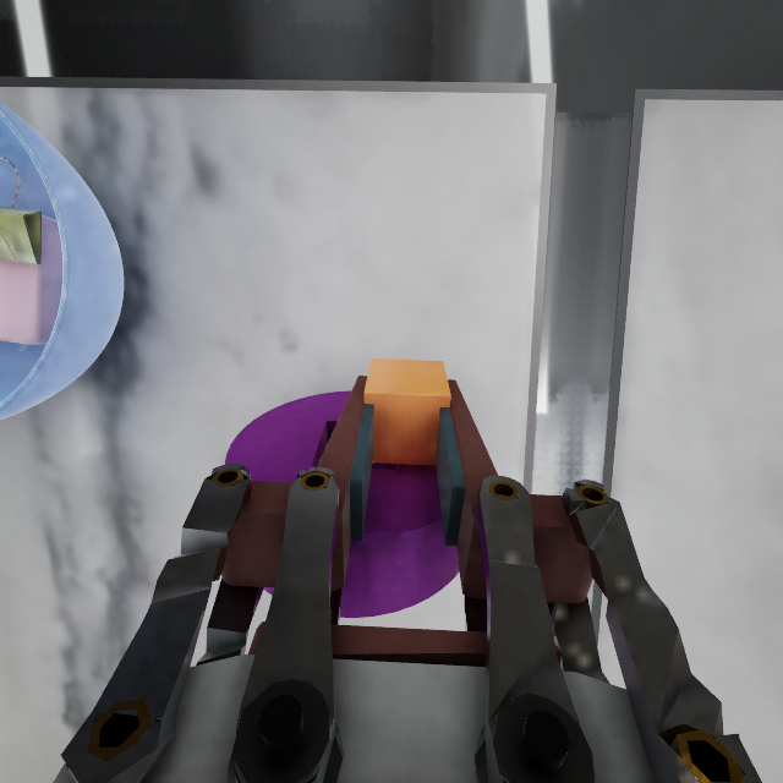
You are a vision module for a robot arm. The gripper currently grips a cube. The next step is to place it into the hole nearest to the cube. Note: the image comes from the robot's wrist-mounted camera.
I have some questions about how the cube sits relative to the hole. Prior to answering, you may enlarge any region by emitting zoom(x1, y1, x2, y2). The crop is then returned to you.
zoom(270, 250, 580, 560)
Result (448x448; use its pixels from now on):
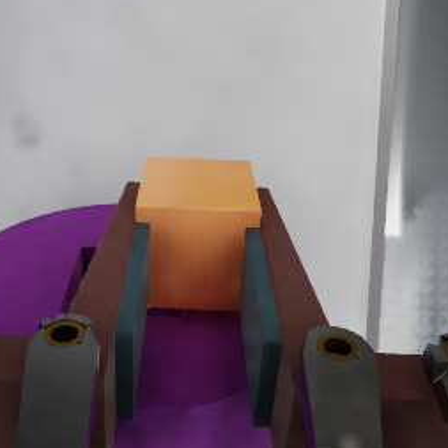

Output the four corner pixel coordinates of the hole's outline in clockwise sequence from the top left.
(81, 247), (184, 251), (183, 317), (59, 312)

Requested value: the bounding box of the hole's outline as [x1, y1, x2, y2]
[59, 247, 184, 317]

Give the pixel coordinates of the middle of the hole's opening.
(127, 278)

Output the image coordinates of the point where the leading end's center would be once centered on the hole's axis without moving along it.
(127, 272)

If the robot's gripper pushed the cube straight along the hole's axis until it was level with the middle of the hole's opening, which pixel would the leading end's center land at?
(193, 283)

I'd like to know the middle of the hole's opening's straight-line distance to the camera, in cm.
15.8 cm

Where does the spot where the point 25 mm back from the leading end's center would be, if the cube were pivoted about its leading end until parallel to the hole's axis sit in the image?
(198, 188)

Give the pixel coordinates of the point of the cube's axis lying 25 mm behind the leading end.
(198, 189)

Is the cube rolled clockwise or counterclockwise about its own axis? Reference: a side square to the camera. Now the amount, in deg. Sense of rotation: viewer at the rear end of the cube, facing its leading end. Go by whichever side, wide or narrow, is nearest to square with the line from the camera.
counterclockwise, 1.3°

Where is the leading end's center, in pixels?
(193, 276)

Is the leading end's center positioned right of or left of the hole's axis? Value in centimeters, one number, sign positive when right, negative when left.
1.7

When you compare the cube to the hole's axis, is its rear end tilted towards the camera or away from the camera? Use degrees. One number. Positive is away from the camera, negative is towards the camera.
-0.7

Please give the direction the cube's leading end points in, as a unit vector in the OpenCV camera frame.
[-0.03, 0.90, 0.44]

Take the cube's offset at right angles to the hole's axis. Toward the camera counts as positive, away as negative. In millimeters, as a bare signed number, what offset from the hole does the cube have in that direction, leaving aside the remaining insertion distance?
1

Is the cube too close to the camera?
Yes.

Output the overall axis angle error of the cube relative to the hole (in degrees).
0.7°
